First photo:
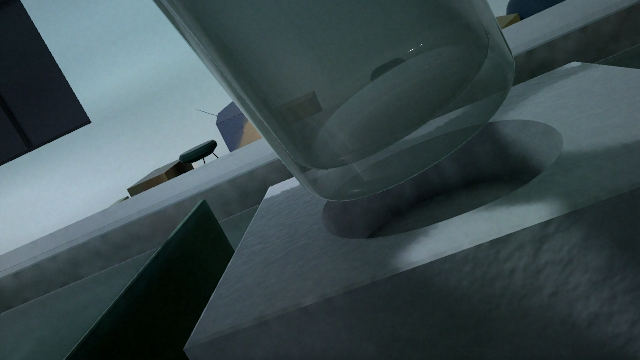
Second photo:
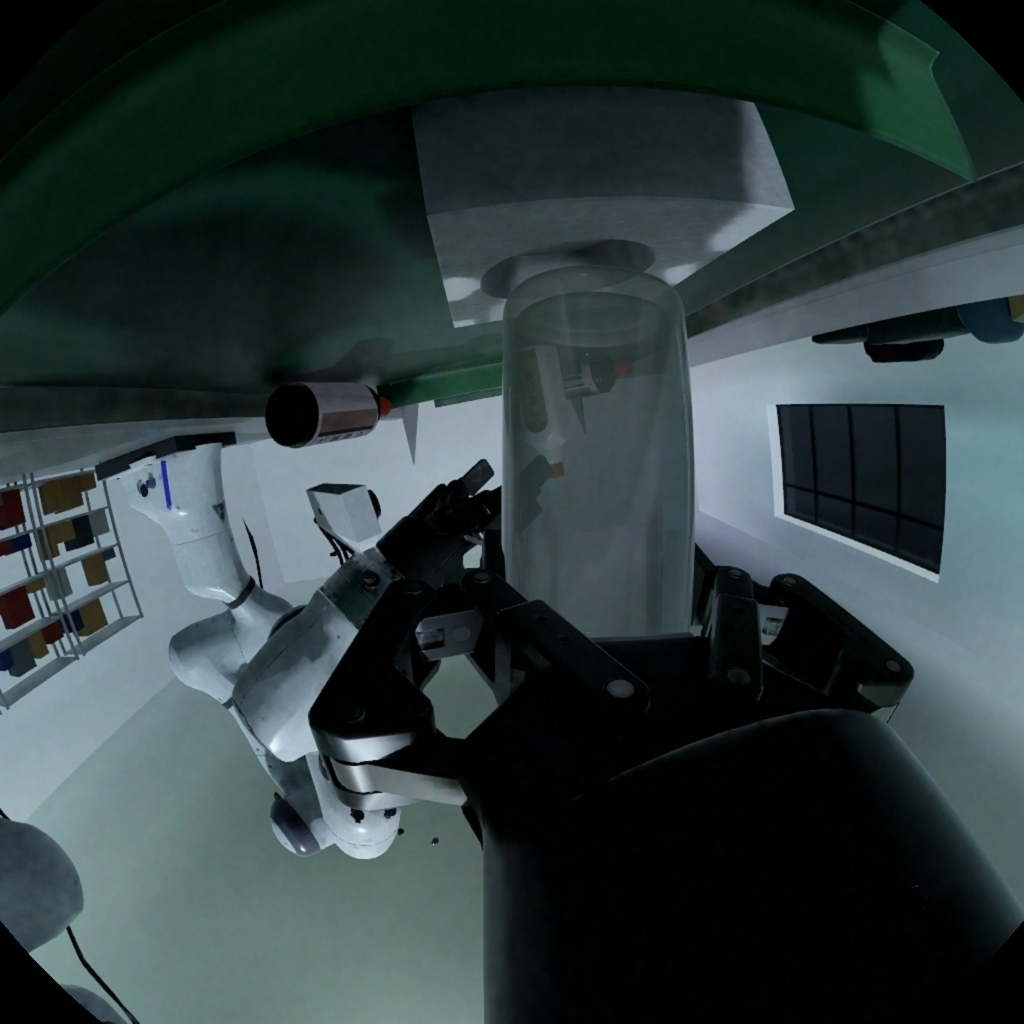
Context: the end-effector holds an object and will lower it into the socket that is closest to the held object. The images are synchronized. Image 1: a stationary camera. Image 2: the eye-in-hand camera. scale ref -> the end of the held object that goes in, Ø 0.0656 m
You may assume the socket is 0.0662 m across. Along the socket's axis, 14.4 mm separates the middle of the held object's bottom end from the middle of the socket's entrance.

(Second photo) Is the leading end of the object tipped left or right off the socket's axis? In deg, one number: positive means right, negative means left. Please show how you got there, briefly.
Leading end at (592, 305)
50 mm back along its center line: (596, 436)
If it were straight, that would be at (615, 436)
The difference has a component of 17.9 px left
At about 2.76 px/mm, that's 17.9 / 2.76 = 6.5 mm
Its rear end leans asin(6.5 / 50) = 7° that way, so its leading end points right
Answer: +7
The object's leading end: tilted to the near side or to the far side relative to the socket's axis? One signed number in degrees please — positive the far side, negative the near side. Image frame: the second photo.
+13
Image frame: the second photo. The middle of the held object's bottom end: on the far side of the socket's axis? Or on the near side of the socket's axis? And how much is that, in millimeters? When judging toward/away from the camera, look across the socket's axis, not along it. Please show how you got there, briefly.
The second photo: leading end at (592, 305), socket at (567, 273)
The first photo: leading end at (402, 123), socket at (430, 171)
Let g be the gap along the axis, d the offset away from the second photo's camera, and s the offset to the right in the second photo
s ≈ 6.4 mm
In the second photo it looks 13.6 mm out along the axis: 0.95 g + 0.3 d - 0.01 s = 13.6
In the first photo it looks -2.4 mm across the axis (right is positive): 0.95 d - 0.32 s = -2.4
Solving: g = 14.5 mm, d = -0.4 mm
Answer: 0.4 mm to the near side
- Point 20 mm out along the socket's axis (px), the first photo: (404, 105)
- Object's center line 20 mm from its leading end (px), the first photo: (364, 65)
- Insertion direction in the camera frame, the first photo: [0.41, 0.88, 0.25]
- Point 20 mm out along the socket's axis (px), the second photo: (577, 322)
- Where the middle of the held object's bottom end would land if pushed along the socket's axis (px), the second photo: (584, 269)
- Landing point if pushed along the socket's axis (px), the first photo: (419, 168)
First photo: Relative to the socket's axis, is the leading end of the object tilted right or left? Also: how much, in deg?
10° right
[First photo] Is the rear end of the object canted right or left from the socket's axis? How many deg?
10° left
